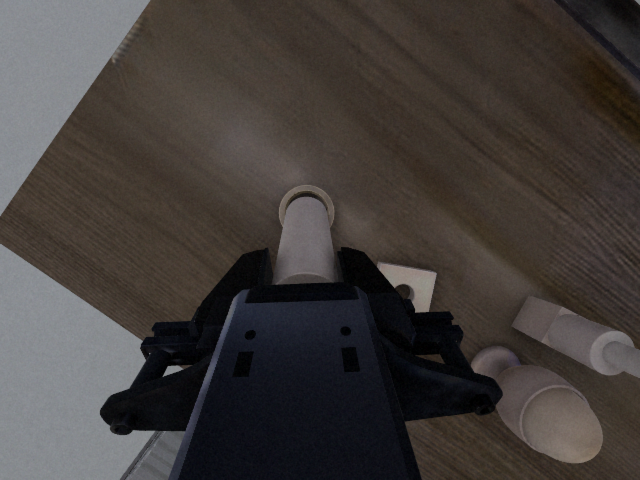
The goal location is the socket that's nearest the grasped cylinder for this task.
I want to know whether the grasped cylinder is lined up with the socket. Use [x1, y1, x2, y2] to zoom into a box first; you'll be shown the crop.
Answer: [210, 120, 420, 330]
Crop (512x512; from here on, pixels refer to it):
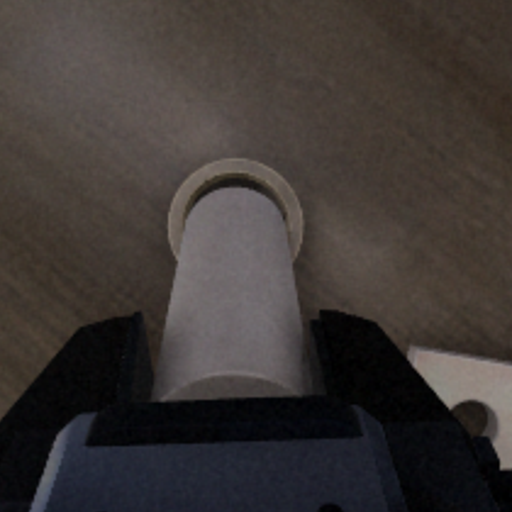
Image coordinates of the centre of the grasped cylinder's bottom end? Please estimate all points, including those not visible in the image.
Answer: (235, 235)
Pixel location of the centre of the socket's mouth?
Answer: (235, 226)
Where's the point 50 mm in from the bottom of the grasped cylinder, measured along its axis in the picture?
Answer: (235, 322)
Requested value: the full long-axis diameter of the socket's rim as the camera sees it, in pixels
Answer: 110 px
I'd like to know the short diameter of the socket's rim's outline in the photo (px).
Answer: 108 px
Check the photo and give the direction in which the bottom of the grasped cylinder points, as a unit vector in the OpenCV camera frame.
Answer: [-0.04, -0.46, 0.89]
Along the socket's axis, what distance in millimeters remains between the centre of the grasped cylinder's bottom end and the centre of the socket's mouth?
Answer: Can't tell exactly when looking along the axis: probably 0 to 17 mm. A look from the side would settle it.
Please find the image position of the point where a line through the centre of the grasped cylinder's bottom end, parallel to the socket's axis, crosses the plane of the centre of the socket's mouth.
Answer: (235, 235)
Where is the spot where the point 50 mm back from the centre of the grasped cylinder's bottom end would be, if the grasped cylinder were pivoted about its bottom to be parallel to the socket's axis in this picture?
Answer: (231, 233)
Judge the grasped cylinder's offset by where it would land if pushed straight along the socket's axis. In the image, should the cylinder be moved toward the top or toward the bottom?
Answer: Top
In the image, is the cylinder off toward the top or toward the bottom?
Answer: Bottom
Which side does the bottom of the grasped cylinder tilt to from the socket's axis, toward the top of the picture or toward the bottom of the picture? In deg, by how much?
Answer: Up, 23°
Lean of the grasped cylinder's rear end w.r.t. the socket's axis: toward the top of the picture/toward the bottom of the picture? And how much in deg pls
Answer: Down, 23°
